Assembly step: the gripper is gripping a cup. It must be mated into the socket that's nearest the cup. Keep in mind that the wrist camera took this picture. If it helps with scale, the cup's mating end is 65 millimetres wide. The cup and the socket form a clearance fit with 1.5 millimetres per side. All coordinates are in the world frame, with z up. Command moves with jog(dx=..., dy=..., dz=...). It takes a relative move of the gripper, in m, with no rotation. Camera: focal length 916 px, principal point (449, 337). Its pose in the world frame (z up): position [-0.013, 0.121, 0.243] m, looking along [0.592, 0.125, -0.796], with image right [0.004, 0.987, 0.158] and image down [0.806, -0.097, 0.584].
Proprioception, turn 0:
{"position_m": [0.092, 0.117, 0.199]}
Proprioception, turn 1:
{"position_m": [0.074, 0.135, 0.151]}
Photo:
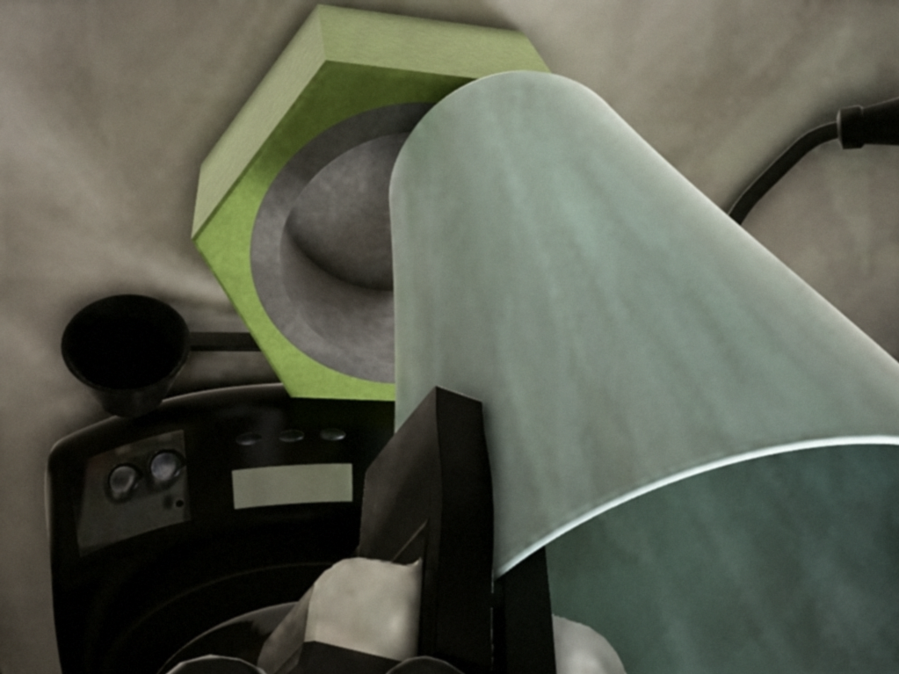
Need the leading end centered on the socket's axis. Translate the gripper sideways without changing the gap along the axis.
jog(dx=0.023, dy=-0.022, dz=0.000)

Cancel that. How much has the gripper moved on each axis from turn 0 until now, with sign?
[-0.018, 0.018, -0.048]
